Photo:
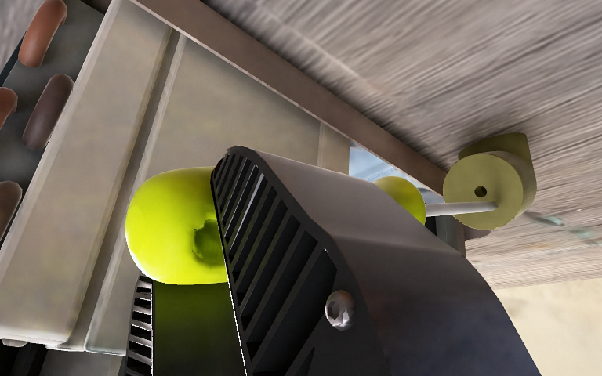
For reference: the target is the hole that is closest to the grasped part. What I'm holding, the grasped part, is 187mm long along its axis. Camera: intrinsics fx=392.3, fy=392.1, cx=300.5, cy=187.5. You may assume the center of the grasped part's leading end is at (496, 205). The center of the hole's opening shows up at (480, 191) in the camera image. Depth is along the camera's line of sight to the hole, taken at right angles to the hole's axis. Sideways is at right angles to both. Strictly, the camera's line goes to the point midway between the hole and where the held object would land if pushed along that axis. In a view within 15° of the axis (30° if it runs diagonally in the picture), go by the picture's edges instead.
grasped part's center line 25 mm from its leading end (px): (478, 207)

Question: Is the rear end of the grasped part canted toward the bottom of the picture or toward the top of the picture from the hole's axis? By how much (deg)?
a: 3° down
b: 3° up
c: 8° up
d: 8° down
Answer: c

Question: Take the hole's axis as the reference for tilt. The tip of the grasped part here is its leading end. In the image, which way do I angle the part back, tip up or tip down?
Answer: Tip up
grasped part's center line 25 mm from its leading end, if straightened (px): (481, 213)

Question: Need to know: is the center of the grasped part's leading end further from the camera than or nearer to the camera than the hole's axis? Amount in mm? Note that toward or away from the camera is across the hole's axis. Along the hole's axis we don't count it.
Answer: 4 mm nearer
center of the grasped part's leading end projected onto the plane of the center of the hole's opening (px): (496, 205)
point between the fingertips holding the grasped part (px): (232, 201)
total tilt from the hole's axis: 8°
